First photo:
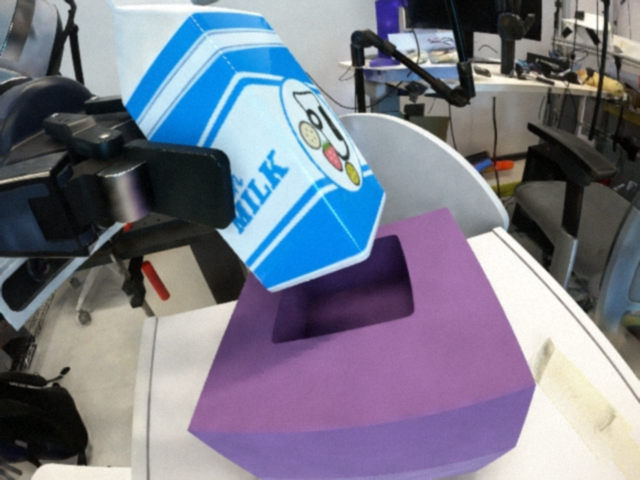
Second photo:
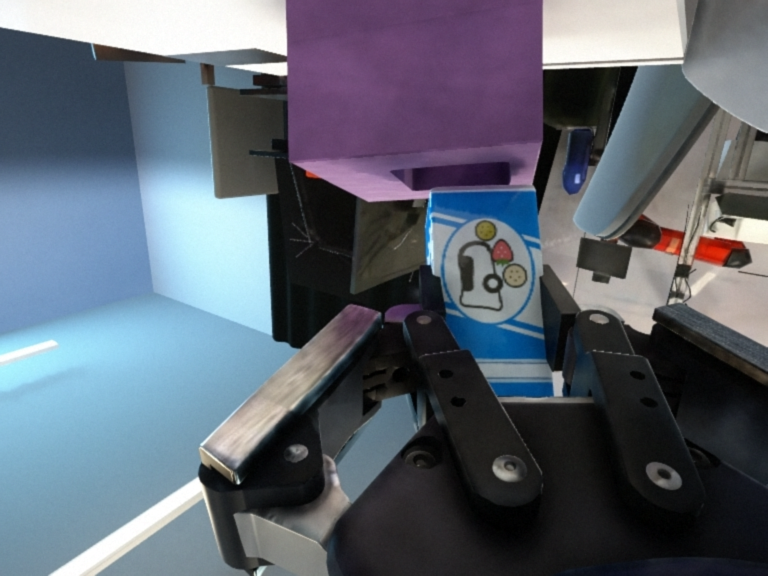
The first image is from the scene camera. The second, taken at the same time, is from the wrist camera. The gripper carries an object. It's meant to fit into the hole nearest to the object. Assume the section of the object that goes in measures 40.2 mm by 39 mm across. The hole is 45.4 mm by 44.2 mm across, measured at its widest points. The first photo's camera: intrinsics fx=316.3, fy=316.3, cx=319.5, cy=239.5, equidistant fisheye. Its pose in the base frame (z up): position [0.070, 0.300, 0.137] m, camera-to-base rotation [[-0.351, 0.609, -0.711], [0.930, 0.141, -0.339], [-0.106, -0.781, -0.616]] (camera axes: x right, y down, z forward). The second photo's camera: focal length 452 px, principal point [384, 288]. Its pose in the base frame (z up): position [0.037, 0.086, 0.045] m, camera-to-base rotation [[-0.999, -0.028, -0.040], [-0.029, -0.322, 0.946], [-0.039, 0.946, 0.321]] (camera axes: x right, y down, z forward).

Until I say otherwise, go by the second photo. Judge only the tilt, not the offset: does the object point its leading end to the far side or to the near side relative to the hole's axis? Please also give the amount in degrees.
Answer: 14° to the far side

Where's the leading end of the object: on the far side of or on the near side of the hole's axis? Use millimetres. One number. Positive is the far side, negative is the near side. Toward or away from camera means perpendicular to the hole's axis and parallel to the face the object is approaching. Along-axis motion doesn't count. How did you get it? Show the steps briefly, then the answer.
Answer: The second photo: leading end at [474, 204], hole at [454, 178]
The first photo: leading end at [332, 244], hole at [341, 283]
Let g be the gap along the axis, d the offset away from the second photo's camera, and s the offset to the right in the second photo
s ≈ 7.8 mm
In the second photo it looks 10.7 mm out along the axis: 0.98 g + 0.2 d = 10.7
In the first photo it looks 2.6 mm across the axis (right is positive): 0.93 d + 0.37 s = 2.6
Solving: g = 11.0 mm, d = -0.3 mm
=> -0.3

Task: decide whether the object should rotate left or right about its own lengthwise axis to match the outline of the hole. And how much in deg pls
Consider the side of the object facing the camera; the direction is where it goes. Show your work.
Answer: Across its leading end, its midline runs from [427, 206] to [522, 203]
Matched to the hole, that would run from [428, 210] to [523, 199]
So it's rolled about 13° right
=> 13° left

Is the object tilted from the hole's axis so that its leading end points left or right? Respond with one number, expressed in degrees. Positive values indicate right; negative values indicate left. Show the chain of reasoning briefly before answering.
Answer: Leading end at [474, 204]
50 mm back along its center line: [481, 328]
If it were straight, that would be at [475, 328]
The difference has a component of 5.7 px right
At about 2.6 px/mm, that's 5.7 / 2.6 = 2.2 mm
Its back end leans asin(2.2 / 50) = 3° that way, so its leading end points left
=> -3

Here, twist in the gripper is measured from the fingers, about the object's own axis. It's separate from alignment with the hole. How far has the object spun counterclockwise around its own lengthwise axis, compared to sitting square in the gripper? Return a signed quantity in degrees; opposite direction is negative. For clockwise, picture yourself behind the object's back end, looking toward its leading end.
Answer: 0
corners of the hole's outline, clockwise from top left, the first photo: [290, 262], [398, 231], [418, 314], [267, 345]
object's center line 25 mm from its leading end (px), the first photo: [288, 184]
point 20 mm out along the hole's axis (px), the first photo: [319, 234]
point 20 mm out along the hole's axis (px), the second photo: [455, 227]
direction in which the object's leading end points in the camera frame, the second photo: [-0.01, -0.98, 0.21]
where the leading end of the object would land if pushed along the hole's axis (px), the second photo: [474, 177]
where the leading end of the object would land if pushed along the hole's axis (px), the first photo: [342, 269]

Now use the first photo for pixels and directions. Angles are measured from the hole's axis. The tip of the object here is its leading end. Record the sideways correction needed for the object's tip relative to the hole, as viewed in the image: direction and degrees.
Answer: Left, 12°

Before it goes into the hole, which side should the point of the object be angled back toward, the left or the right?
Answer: It should be angled back toward the left.

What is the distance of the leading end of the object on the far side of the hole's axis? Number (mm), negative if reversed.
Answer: 7.5

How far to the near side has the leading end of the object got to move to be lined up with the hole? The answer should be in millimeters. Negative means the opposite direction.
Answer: 7.5
